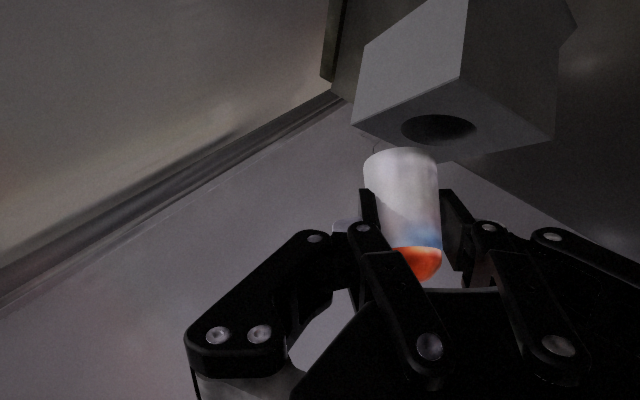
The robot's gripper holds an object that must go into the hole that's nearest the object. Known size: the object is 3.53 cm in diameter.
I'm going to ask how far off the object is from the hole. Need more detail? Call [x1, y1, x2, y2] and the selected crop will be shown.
[290, 80, 510, 300]
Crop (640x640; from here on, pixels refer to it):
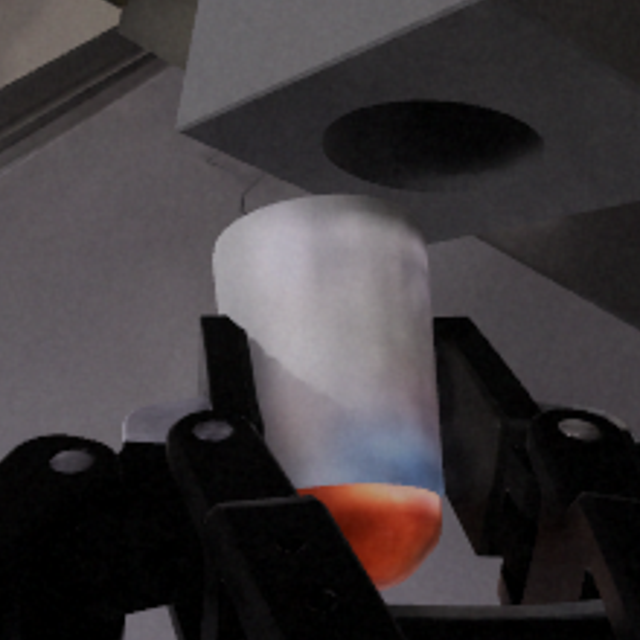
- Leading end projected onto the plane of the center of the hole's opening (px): [331, 145]
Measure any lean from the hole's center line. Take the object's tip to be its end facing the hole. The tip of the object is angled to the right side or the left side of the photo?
It is angled to the left side.
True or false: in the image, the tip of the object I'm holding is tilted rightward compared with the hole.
False
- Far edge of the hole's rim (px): [419, 191]
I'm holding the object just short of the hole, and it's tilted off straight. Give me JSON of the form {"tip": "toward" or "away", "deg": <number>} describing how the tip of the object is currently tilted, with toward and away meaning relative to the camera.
{"tip": "away", "deg": 7}
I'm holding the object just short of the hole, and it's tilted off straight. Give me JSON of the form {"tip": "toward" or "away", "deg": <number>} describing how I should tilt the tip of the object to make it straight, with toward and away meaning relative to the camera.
{"tip": "toward", "deg": 7}
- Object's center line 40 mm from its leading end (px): [337, 472]
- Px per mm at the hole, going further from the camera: 2.6
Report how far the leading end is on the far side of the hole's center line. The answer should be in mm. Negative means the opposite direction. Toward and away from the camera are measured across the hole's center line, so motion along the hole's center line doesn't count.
1
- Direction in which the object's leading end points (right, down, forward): [0.00, -0.93, 0.36]
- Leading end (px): [316, 243]
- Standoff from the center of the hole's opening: 18 mm
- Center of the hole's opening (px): [429, 150]
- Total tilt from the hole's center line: 14°
